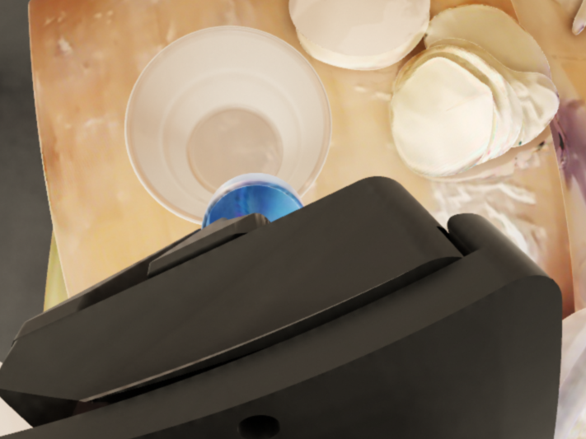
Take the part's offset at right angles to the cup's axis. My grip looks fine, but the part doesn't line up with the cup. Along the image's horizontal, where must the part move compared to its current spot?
To the left of it.
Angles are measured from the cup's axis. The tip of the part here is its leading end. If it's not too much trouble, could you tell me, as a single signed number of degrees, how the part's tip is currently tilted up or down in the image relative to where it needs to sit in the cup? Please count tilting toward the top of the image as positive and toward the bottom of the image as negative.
+17°
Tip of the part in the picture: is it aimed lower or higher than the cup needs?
higher
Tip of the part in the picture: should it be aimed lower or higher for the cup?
lower
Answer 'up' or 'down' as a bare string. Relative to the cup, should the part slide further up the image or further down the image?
up
